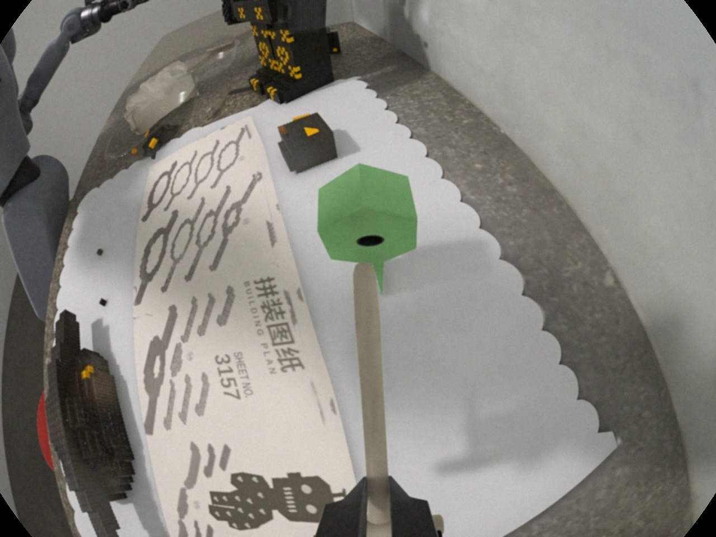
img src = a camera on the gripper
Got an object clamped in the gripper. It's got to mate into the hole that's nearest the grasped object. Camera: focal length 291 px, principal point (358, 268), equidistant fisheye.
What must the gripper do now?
Move the object 4.6 mm right and 3.8 mm away from the camera. Then guide it straight in.
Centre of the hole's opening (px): (370, 240)
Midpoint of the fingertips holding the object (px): (377, 478)
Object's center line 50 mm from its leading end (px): (370, 362)
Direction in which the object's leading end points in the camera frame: [-0.05, -0.89, 0.45]
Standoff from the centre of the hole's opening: 15.6 mm
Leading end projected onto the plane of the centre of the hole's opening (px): (361, 237)
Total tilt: 1°
